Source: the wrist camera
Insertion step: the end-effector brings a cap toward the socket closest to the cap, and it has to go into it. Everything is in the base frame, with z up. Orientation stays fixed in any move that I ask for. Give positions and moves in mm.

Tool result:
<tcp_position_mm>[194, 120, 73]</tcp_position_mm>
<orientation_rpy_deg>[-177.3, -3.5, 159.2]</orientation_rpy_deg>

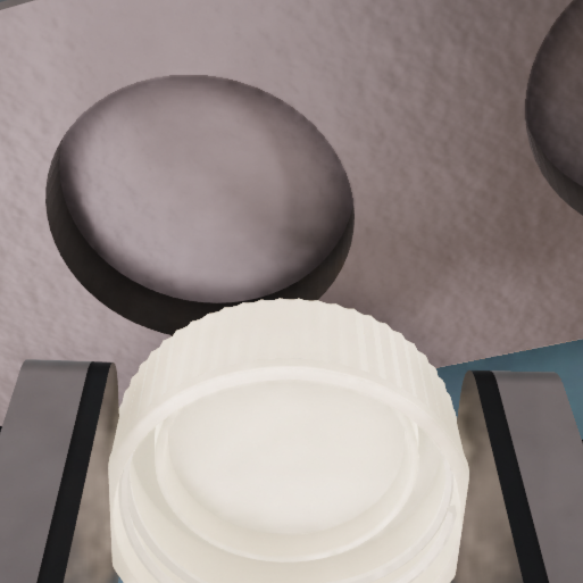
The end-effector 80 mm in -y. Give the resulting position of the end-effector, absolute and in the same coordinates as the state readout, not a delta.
[194, 40, 73]
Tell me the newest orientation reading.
[-177.3, -3.5, 159.2]
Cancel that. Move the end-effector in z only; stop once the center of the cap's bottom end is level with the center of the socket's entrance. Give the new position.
[194, 120, 51]
